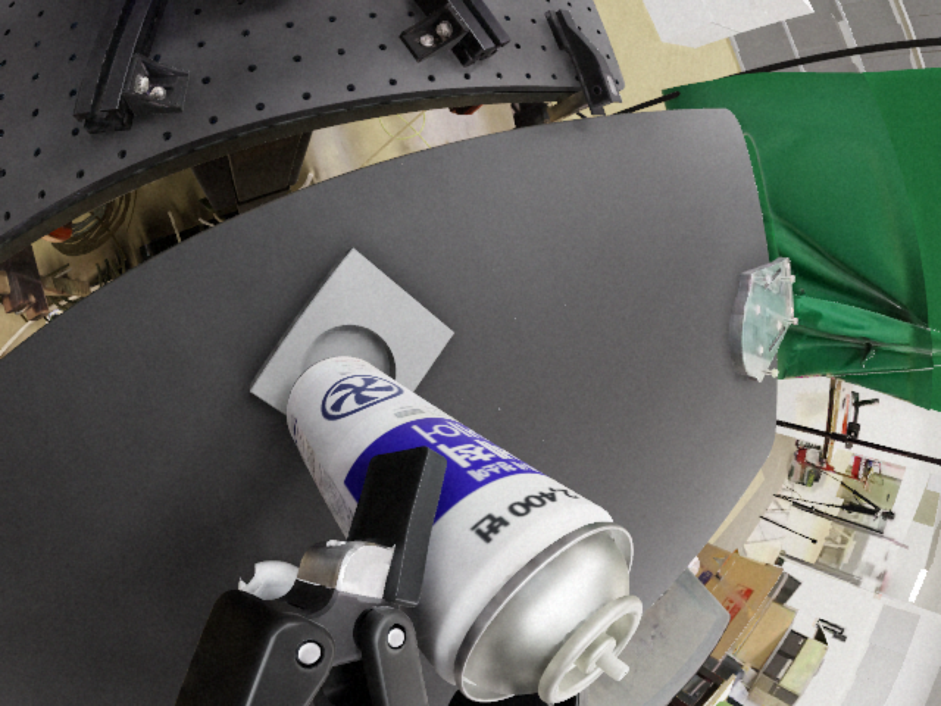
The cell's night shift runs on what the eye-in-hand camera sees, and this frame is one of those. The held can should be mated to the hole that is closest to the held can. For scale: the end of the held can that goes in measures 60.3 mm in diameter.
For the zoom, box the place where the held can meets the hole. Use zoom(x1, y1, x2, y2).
zoom(190, 156, 740, 706)
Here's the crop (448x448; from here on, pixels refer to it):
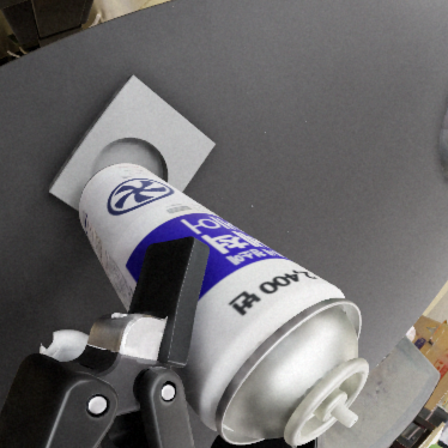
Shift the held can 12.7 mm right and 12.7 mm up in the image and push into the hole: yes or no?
No. Swing the held can's rear end 6 deg left and 5 deg up in the image, pivoting on its leading end. Then make that move, and slide it straight in.
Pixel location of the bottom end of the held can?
[120, 204]
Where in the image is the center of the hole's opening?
[129, 178]
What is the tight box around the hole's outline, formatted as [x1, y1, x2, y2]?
[89, 137, 168, 217]
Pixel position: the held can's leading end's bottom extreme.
[123, 243]
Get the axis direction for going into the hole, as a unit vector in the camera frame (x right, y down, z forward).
[-0.48, -0.13, 0.87]
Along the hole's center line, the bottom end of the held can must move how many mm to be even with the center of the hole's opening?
Hard to tell at this size: roughly 2 to 28 mm. A closer look would settle it.
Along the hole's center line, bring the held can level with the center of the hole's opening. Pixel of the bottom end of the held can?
[114, 196]
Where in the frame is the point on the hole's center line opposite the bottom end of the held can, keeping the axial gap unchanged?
[137, 184]
